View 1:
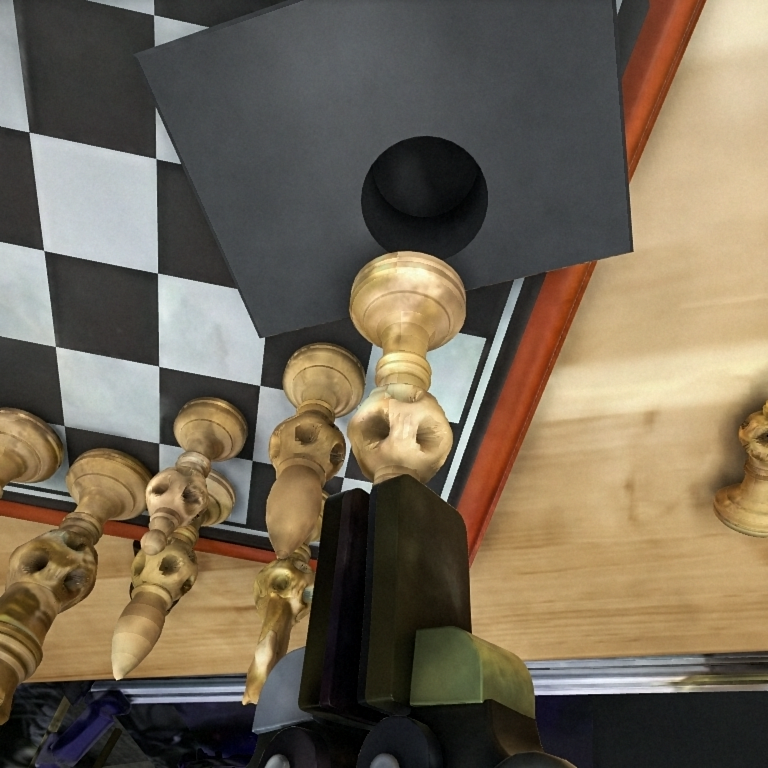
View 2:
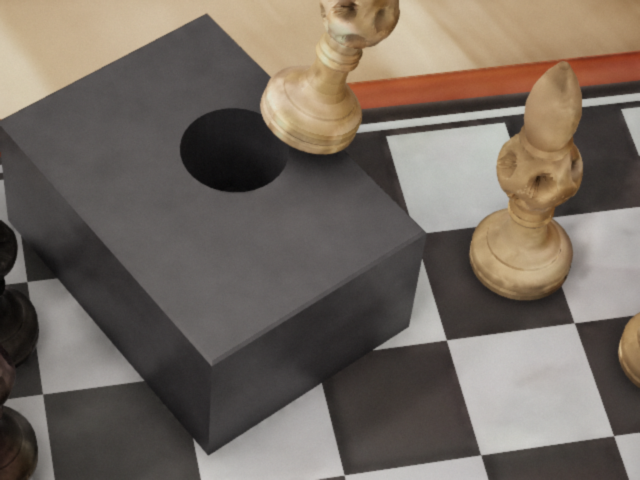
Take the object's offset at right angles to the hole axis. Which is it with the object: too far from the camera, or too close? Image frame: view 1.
Too far from the camera, 20.4 mm.
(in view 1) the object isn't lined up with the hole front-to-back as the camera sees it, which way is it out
back, away from the camera
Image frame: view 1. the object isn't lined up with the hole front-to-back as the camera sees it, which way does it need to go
forward, toward the camera
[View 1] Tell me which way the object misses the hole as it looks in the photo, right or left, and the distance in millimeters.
Left, 2.8 millimeters
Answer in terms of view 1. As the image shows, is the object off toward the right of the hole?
No
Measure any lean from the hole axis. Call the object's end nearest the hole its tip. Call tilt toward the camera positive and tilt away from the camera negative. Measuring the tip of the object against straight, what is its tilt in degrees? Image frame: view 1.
+16°
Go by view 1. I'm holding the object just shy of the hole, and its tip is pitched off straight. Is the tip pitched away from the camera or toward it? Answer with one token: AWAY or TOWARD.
TOWARD
